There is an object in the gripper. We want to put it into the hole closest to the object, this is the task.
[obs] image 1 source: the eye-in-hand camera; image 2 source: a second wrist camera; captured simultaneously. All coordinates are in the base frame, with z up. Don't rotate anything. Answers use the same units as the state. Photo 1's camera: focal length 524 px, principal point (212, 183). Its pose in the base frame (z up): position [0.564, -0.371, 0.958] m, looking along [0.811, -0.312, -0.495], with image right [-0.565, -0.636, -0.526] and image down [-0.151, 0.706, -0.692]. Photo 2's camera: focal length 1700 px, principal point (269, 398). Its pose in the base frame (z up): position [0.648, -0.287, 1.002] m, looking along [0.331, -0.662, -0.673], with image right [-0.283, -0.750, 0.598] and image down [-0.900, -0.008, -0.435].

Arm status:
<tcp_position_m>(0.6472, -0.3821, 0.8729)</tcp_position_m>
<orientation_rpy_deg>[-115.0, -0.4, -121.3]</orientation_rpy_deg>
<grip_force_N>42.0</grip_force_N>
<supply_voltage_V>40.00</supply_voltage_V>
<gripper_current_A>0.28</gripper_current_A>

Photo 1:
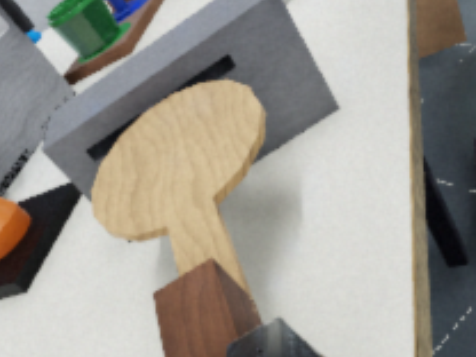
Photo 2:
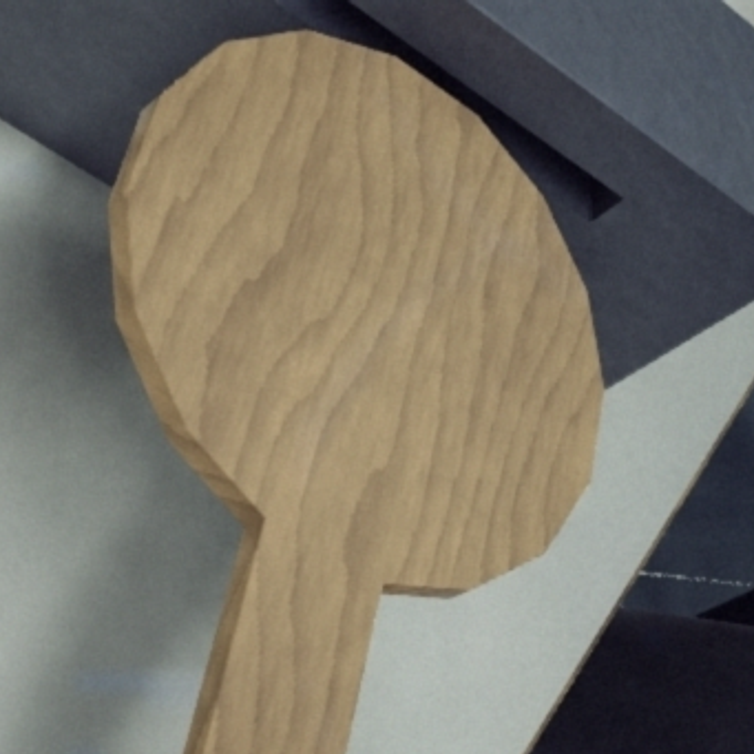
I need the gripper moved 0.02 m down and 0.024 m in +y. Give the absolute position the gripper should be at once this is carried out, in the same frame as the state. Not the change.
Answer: (0.6472, -0.3581, 0.8529)
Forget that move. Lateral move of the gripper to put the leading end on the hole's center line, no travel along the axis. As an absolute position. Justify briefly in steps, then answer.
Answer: Now at (0.6472, -0.3821, 0.8729)
Move by (0.0005, 0.0009, -0.0022)
x: 0.6472 + 0.0005 = 0.6477
y: -0.3821 + 0.0009 = -0.3812
z: 0.8729 - 0.0022 = 0.8707
Final answer: (0.6477, -0.3812, 0.8707)
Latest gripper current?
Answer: 0.28 A
